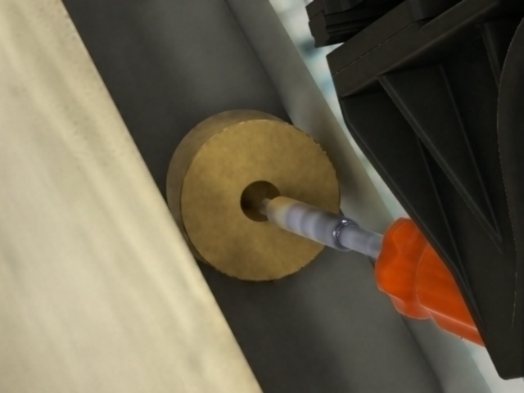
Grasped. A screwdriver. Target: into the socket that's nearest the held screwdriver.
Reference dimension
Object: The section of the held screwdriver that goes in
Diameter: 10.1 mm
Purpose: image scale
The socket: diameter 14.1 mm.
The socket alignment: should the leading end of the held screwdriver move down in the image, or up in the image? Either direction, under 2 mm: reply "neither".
neither
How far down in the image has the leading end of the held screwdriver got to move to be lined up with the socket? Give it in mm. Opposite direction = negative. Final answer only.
-0.3
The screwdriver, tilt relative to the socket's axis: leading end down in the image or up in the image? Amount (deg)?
0.8 deg up
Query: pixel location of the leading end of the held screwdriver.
[262, 204]
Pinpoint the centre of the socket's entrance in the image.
[260, 201]
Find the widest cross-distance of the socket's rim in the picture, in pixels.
42
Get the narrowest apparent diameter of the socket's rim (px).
41
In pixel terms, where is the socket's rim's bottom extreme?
[260, 222]
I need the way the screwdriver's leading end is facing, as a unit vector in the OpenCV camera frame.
[-0.42, -0.15, 0.90]
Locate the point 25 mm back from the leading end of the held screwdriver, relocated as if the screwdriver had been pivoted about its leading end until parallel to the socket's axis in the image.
[276, 216]
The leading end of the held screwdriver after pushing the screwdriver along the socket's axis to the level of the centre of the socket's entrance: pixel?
[259, 202]
